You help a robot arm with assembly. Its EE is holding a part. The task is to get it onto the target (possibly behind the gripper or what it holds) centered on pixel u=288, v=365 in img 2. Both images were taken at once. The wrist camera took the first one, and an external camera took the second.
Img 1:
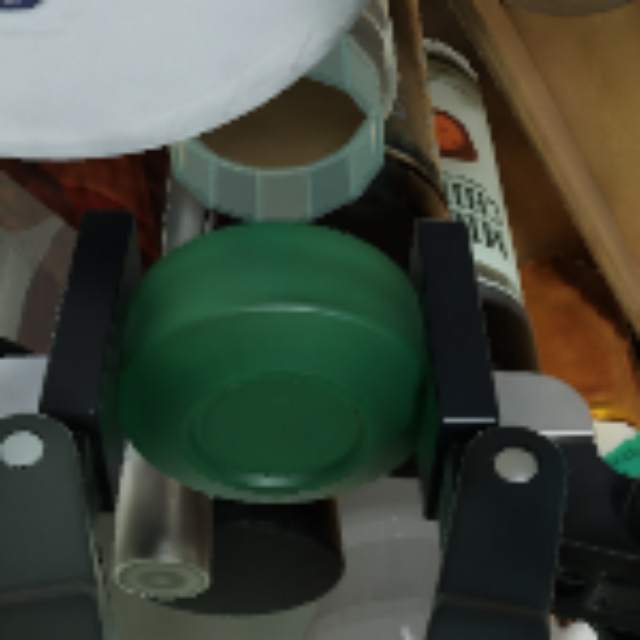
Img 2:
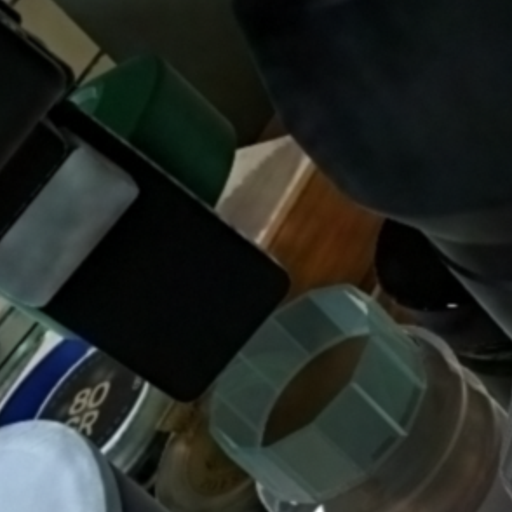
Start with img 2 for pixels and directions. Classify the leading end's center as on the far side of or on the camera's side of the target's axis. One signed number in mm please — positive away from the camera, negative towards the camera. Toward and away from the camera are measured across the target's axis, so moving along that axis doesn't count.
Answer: -0.6
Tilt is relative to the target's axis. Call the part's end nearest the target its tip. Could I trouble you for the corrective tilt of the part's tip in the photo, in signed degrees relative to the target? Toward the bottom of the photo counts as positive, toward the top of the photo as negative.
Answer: +5°
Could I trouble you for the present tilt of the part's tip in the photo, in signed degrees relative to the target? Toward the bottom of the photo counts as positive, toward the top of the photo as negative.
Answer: -5°
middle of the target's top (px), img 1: (276, 151)
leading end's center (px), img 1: (274, 328)
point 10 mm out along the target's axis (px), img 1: (277, 197)
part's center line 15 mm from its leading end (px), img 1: (276, 415)
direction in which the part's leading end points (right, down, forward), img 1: [-0.05, -0.61, 0.79]
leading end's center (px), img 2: (141, 225)
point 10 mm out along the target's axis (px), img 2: (248, 327)
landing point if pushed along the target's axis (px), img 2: (288, 367)
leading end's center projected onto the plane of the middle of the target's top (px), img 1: (273, 150)
